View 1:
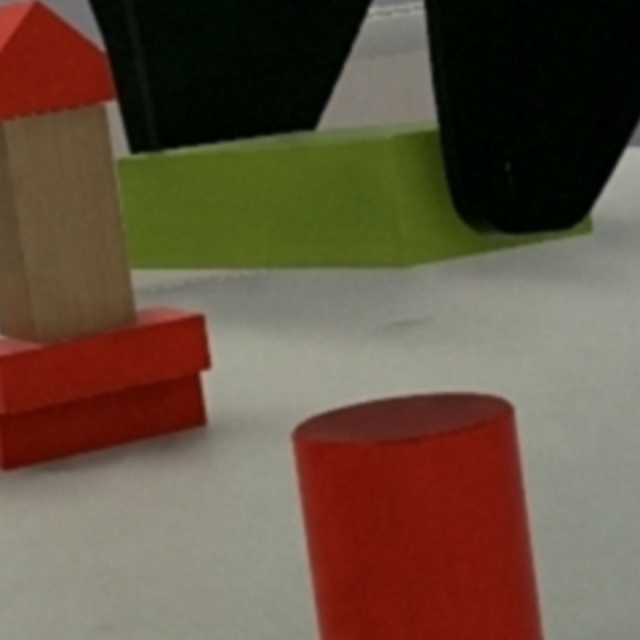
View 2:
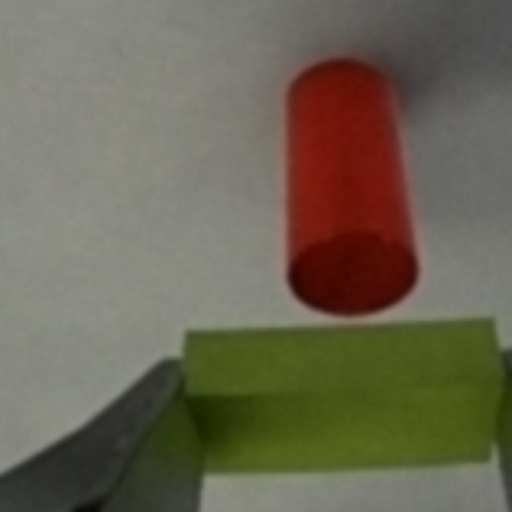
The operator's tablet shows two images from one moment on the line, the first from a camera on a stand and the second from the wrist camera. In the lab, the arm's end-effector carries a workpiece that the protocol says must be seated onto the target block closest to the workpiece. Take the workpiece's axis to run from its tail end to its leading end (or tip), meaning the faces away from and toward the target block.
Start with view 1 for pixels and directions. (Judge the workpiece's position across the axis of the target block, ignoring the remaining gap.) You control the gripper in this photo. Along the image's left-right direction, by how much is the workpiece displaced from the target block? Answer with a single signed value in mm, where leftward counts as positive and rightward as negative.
+3.3 mm
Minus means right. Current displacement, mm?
3.3 mm
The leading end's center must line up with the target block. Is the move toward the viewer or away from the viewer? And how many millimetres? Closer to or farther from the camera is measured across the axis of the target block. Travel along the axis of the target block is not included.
Toward, 1.3 mm
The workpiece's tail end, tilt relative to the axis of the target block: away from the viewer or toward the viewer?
Away
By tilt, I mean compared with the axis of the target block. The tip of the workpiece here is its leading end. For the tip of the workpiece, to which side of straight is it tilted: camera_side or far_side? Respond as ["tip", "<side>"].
["tip", "camera_side"]
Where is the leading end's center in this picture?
(348, 252)
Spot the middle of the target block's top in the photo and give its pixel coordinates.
(401, 416)
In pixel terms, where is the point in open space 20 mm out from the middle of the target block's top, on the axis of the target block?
(377, 236)
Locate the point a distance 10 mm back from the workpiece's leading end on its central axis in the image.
(338, 161)
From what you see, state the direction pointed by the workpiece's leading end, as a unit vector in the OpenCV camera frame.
[0.12, 0.99, 0.07]
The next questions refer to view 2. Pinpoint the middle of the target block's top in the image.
(353, 278)
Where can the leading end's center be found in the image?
(342, 369)
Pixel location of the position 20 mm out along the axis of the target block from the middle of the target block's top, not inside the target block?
(360, 370)
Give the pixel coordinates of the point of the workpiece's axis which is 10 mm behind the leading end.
(343, 418)
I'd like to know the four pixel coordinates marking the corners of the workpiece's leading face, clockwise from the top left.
(184, 329), (494, 315), (481, 402), (208, 414)
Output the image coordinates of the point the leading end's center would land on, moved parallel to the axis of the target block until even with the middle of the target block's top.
(336, 285)
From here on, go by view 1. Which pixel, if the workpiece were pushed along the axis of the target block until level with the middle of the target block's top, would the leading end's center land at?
(371, 418)
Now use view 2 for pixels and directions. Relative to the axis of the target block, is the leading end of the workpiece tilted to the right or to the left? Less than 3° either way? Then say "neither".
neither
